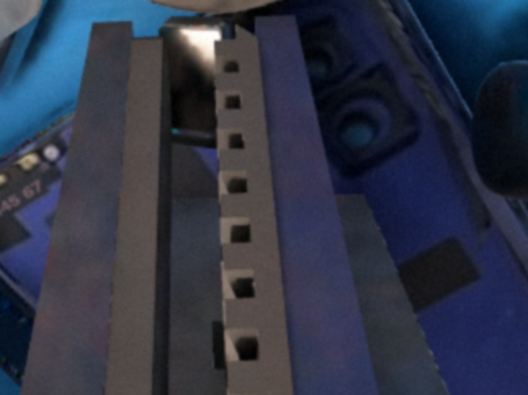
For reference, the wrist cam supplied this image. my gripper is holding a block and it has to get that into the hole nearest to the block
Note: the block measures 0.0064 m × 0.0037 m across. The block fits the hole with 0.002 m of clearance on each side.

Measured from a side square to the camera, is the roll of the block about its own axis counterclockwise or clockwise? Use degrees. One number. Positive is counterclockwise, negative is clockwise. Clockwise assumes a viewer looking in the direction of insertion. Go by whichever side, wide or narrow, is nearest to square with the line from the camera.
-14
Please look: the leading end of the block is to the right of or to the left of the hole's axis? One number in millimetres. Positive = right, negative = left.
-6.0
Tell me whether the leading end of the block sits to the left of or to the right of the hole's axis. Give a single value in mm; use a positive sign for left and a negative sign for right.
6.0
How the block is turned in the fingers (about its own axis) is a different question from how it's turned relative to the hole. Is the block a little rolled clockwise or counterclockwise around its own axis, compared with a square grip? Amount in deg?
13° clockwise
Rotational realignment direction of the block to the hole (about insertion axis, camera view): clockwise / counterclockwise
counterclockwise
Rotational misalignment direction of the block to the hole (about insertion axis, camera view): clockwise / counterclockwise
clockwise
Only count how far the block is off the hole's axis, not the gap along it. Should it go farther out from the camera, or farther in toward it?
Farther in toward the camera, 1.4 mm.
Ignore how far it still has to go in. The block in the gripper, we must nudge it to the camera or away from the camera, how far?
To the camera, 1.4 mm.
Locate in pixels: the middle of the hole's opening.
x=259, y=343
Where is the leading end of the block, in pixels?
x=199, y=141
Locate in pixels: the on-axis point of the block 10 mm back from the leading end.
x=196, y=47
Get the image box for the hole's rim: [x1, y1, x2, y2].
[212, 318, 310, 370]
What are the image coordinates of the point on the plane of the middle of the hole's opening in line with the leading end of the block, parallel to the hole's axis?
x=205, y=334
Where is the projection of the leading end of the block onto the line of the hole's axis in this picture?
x=258, y=146
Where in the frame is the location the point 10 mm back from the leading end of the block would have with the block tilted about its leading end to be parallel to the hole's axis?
x=195, y=47
